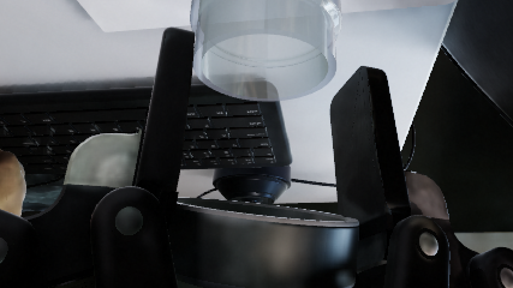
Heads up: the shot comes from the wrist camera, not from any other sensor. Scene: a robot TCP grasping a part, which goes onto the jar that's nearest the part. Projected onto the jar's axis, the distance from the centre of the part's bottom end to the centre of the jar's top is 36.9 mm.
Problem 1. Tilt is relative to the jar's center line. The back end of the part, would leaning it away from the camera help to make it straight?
No

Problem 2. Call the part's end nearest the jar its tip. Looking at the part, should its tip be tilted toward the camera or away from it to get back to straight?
away

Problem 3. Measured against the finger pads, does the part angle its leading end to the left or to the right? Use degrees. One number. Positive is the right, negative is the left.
0

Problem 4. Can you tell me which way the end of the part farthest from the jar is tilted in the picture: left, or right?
Left

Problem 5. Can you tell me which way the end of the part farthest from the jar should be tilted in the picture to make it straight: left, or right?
Right

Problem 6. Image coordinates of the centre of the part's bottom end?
(261, 208)

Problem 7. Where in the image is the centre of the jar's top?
(265, 70)

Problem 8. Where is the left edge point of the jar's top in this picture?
(192, 68)

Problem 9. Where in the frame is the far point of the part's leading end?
(264, 203)

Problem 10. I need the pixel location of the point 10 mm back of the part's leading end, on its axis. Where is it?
(256, 254)

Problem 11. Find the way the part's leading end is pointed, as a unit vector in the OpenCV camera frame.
[0.11, -0.97, 0.21]

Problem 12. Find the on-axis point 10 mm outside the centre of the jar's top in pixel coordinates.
(264, 103)

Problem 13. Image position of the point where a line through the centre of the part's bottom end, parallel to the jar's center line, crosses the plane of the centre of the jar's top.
(264, 69)

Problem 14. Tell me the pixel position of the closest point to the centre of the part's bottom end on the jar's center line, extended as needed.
(261, 209)
